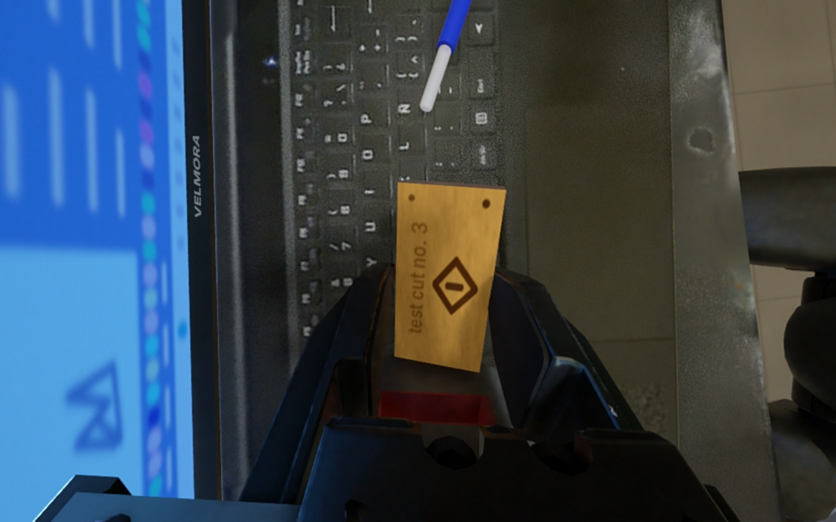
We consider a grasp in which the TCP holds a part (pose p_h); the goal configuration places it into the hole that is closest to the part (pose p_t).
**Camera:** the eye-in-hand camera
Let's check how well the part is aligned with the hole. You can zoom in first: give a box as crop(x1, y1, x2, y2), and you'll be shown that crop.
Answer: crop(290, 160, 620, 490)
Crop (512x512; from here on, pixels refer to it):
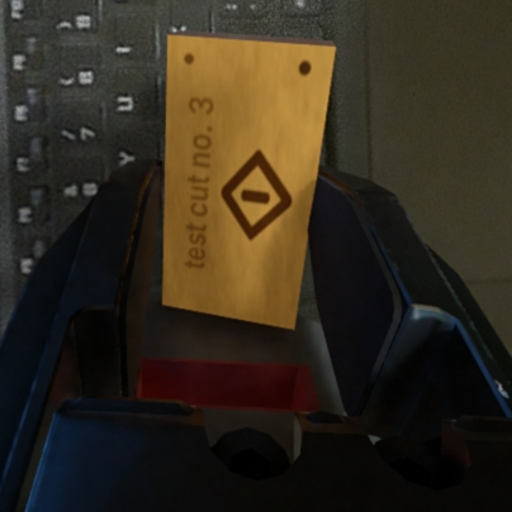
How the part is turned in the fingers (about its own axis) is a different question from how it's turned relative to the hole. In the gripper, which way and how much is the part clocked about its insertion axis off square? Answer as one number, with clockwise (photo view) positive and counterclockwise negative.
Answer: 11°
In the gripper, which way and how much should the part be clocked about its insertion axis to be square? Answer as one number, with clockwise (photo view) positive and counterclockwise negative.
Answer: -11°
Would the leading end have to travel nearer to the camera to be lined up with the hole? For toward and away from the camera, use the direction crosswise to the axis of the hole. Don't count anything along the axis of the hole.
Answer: Yes
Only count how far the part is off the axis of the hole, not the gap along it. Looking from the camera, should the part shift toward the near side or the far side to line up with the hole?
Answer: Near side
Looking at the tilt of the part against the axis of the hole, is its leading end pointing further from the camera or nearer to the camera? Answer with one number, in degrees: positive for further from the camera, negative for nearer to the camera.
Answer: 1
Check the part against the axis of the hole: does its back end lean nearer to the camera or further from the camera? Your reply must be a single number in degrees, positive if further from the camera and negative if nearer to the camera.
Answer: -1
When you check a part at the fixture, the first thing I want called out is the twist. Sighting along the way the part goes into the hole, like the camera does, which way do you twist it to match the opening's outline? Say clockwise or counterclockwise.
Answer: counterclockwise
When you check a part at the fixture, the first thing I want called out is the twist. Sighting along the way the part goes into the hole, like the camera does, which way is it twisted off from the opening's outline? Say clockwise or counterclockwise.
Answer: clockwise
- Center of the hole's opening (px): (221, 383)
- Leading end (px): (229, 305)
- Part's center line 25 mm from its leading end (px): (236, 221)
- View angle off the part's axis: 51°
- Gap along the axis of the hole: 3.3 mm
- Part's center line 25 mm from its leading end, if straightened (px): (237, 220)
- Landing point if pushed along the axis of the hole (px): (228, 316)
